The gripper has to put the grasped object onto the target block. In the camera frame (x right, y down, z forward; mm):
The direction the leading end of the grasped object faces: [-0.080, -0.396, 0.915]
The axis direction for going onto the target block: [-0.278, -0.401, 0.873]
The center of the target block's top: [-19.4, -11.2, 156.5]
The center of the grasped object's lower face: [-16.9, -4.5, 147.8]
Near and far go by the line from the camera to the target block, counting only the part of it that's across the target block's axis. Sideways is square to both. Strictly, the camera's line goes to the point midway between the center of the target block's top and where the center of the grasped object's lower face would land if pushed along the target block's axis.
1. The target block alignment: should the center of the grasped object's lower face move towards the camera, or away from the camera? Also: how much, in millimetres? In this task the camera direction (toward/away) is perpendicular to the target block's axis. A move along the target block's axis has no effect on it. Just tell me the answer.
2 mm towards
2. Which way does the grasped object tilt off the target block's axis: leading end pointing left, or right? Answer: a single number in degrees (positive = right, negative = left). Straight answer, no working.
+10
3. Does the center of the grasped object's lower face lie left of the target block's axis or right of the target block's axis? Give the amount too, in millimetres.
1 mm left
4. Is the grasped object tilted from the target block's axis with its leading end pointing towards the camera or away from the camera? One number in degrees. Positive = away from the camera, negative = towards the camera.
+5
